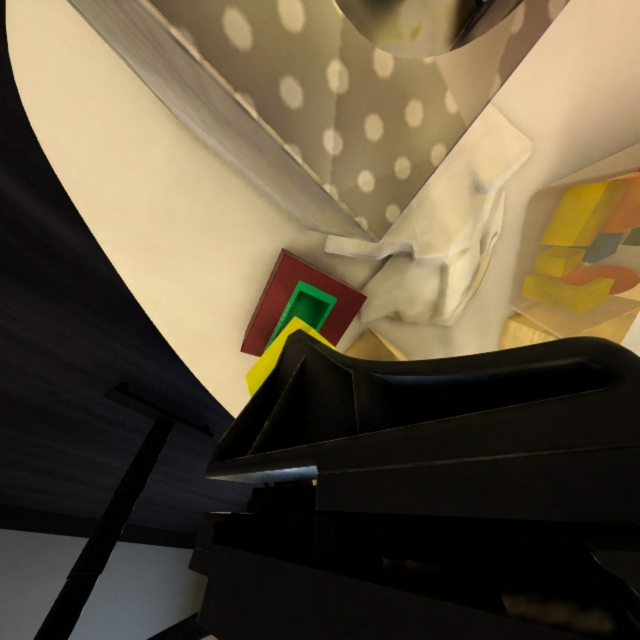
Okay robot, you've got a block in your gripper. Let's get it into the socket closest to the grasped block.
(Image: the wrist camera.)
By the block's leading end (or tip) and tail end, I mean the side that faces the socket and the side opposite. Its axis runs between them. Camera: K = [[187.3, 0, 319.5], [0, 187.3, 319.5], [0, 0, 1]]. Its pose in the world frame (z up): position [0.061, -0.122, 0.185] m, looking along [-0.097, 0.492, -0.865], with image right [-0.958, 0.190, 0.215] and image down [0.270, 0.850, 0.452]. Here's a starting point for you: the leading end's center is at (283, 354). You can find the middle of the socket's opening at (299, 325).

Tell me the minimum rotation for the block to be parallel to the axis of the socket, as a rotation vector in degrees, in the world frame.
[-5, 18, 0]
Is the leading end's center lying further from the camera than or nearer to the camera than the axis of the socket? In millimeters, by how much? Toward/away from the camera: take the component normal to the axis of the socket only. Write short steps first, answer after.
Leading end at (283, 354), socket at (299, 325)
Gap along the axis ≈ 25.0 mm
Pushed straight in, it lands at (282, 337)
Its miss has a component of 8.8 px further from the camera
Scale that way ≈ 0.94 px/mm
Offset = 8.8 / 0.94 = 9.4 mm
So: further, 9.4 mm
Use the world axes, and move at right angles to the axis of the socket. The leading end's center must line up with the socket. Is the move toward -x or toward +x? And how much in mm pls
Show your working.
Move to the right ≈ 17.1 mm, along [-0.99, 0.13, 0.00]
Move further from the camera ≈ -9.4 mm, along [0.13, 0.99, 0.00]
x: 17.1 × -0.99 + -9.4 × 0.13 = -18.2 mm
So: -x, 18.2 mm
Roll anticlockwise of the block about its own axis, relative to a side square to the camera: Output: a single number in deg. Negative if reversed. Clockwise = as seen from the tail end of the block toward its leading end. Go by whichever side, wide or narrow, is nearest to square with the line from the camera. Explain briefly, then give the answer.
Across its leading end, its midline runs from (259, 383) to (307, 325)
Square to the camera, that would run from (251, 378) to (312, 332)
So it's rolled about 17° anticlockwise
So: +17
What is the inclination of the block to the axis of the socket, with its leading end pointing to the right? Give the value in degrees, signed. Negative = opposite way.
-17
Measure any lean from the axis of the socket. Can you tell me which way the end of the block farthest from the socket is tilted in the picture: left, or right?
Right
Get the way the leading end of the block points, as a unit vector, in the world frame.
[0.30, 0.08, -0.95]
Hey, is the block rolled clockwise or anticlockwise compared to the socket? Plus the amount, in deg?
clockwise, 19°
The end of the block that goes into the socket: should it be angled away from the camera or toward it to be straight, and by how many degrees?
Toward the camera, 7°
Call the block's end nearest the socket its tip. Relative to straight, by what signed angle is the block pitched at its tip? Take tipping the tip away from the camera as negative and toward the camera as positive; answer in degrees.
-7°
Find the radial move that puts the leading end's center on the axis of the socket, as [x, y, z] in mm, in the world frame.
[-18.2, -7.1, 0.0]
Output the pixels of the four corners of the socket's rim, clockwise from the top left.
(299, 289), (330, 304), (300, 355), (270, 346)
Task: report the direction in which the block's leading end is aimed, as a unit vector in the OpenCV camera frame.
[-0.48, -0.28, 0.83]
